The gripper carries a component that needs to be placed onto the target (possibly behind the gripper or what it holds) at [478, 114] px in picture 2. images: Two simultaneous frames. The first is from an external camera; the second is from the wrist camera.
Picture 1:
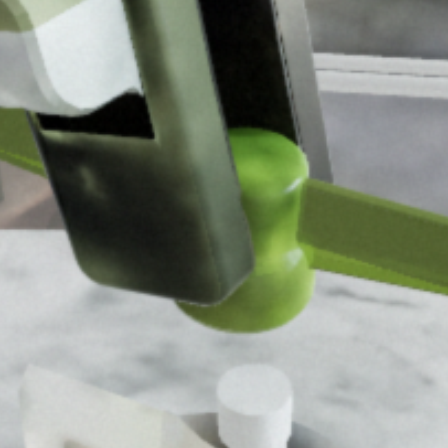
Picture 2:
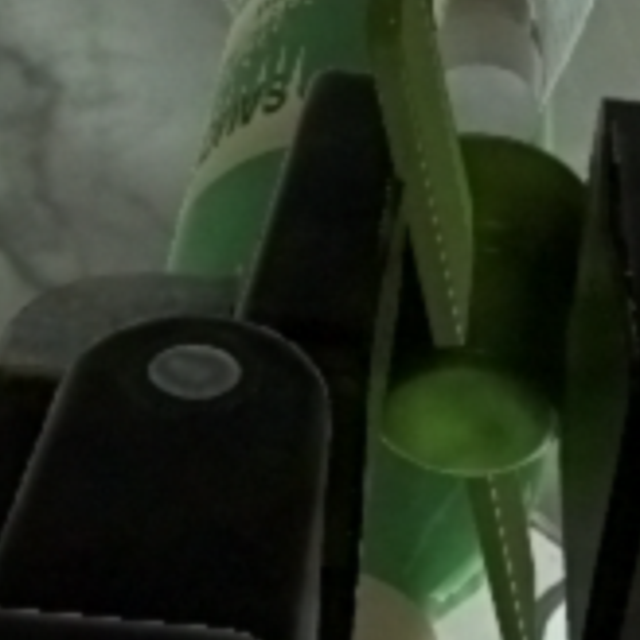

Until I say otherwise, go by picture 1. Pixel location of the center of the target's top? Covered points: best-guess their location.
(254, 388)

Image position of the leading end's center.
(238, 294)

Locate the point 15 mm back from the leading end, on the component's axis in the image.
(246, 196)

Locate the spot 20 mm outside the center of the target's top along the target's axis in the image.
(253, 266)

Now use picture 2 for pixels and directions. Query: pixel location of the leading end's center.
(478, 204)

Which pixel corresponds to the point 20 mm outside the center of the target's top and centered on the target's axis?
(468, 278)

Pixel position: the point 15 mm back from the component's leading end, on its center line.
(467, 359)

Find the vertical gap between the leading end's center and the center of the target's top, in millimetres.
15

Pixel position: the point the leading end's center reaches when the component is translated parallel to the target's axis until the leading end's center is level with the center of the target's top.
(485, 89)

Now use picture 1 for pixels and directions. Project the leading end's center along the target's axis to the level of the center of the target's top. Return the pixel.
(239, 380)

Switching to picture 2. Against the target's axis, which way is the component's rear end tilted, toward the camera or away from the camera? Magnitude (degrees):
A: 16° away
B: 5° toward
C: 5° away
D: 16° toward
C

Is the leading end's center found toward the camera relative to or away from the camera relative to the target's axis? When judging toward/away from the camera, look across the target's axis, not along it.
Toward

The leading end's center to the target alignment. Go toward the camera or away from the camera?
Away

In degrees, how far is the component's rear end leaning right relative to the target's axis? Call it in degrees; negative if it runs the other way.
-1

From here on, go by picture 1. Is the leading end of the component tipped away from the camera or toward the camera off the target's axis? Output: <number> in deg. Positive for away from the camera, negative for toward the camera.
3
